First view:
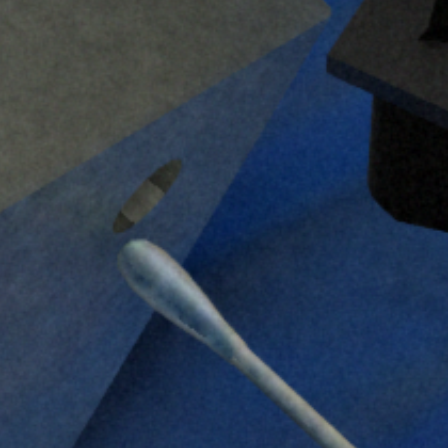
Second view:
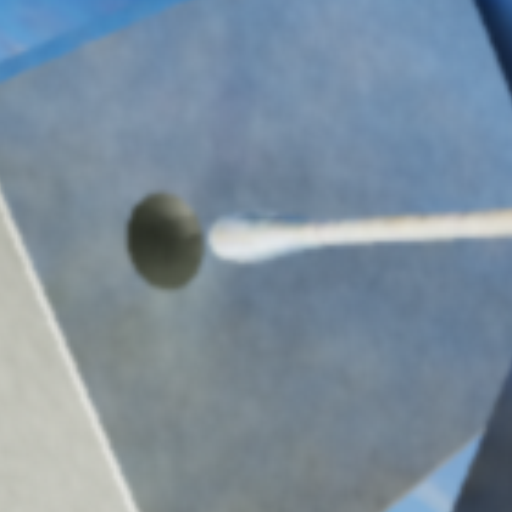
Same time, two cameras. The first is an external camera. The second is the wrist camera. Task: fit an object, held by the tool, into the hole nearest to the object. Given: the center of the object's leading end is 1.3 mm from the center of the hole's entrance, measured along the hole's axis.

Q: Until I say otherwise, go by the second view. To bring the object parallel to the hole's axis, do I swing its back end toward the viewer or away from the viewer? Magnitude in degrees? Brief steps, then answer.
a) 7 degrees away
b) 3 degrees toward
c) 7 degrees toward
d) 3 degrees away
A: If it were straight, the object would be seen about 42° from end-on
It's seen about 39° from end-on
Its back end leans 42 - 39 = 3° toward the viewer, so its leading end points away from the viewer
So: d
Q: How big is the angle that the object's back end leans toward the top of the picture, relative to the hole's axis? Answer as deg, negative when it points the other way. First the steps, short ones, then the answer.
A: Leading end at (217, 237)
30 mm back along its center line: (450, 225)
If it were straight, that would be at (458, 182)
The difference has a component of 40.2 px toward the bottom of the picture
At about 12.34 px/mm, that's 40.2 / 12.34 = 3.3 mm
Its back end leans asin(3.3 / 30) = 6° that way, so its leading end points toward the top of the picture
So: -6
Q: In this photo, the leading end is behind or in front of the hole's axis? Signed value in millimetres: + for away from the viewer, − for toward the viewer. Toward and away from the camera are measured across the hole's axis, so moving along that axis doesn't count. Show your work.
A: The second view: leading end at (217, 237), hole at (166, 241)
The first view: leading end at (124, 247), hole at (147, 196)
Let g be the gap along the axis, d the offset away from the second view's camera, and s the offset downward in the second view
s ≈ 0.8 mm
In the second view it looks 4.7 mm out along the axis: 0.65 g + 0.76 d = 4.7
In the first view it looks 1.7 mm out along the axis: 0.97 g + 0.12 d - 0.22 s = 1.7
Solving: g = 1.3 mm, d = 5.1 mm
So: 5.1
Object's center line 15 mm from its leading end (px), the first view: (239, 354)
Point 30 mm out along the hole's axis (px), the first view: (387, 419)
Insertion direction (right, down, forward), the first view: [-0.72, -0.67, 0.19]
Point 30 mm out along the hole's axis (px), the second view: (404, 185)
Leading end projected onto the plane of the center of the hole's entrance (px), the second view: (209, 239)
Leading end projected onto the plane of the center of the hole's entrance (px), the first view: (114, 238)
